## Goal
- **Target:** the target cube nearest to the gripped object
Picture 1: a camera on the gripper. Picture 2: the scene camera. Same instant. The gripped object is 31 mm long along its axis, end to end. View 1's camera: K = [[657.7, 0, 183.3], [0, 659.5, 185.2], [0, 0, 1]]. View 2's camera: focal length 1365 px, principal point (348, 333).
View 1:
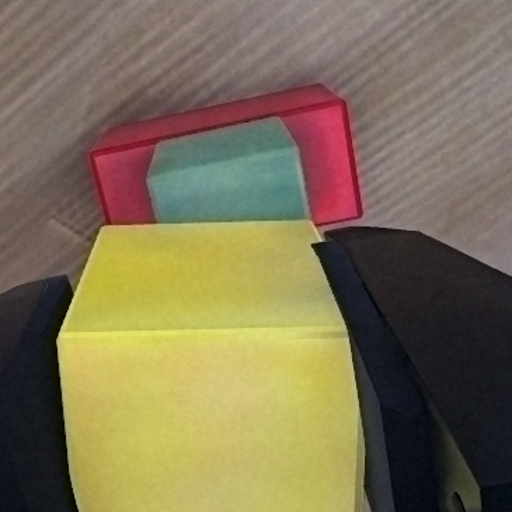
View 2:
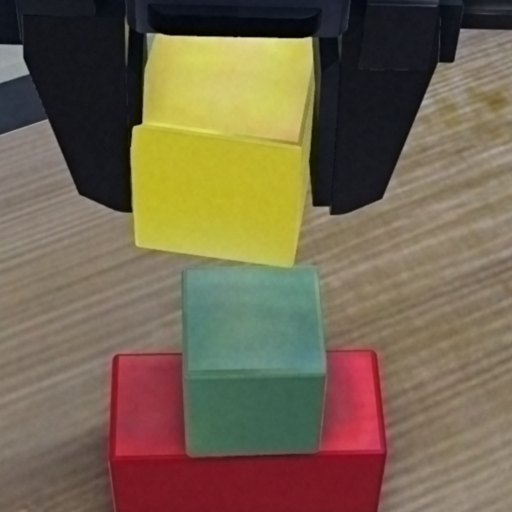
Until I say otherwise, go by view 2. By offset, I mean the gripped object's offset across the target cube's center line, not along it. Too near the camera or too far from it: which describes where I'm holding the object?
Too far from it.
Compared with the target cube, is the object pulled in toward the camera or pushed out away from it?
Pushed out
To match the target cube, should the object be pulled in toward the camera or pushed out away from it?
Pulled in
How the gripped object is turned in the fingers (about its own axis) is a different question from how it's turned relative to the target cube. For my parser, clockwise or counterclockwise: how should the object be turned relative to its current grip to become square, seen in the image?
counterclockwise
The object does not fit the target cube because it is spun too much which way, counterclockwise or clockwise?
clockwise
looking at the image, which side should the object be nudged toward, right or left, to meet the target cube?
right
